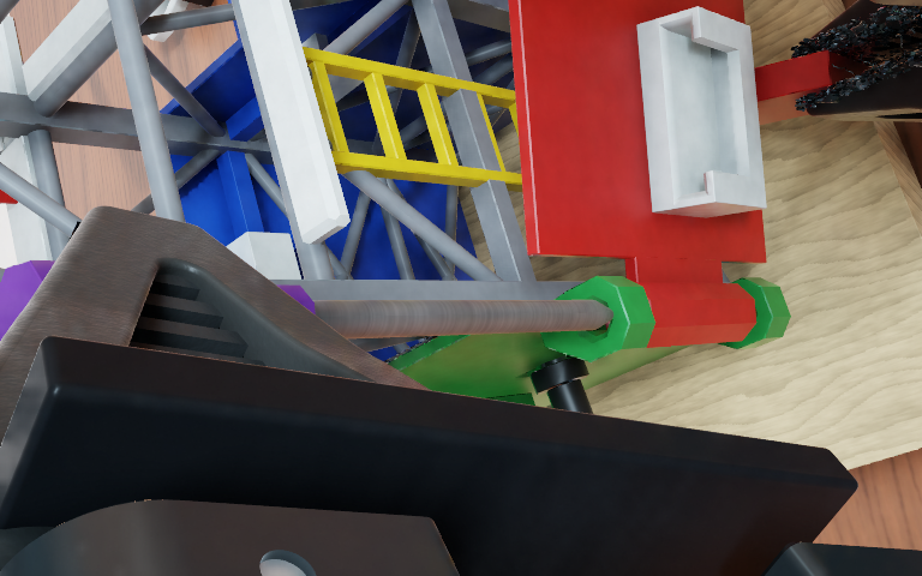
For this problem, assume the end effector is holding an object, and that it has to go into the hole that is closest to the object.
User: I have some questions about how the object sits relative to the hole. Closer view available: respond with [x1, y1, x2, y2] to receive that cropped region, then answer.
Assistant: [540, 250, 690, 400]
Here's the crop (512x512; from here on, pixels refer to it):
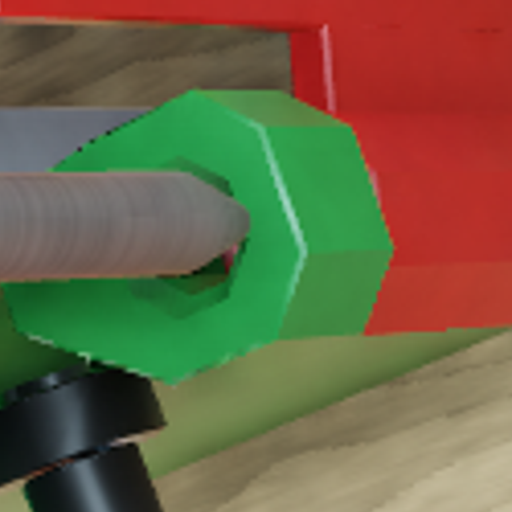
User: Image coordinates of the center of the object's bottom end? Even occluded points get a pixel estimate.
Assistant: (237, 222)
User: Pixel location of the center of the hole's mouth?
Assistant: (179, 238)
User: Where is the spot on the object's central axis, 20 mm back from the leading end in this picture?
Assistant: (26, 225)
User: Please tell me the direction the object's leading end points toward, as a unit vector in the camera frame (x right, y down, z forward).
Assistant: [0.68, 0.01, 0.73]
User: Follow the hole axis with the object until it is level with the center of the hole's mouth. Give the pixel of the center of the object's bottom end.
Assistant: (245, 221)
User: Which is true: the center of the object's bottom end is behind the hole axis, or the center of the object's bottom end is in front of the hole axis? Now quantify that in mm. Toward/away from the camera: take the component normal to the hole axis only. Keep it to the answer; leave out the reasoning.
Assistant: in front, 4.8 mm
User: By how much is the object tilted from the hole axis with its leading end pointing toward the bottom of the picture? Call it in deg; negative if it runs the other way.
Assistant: 0
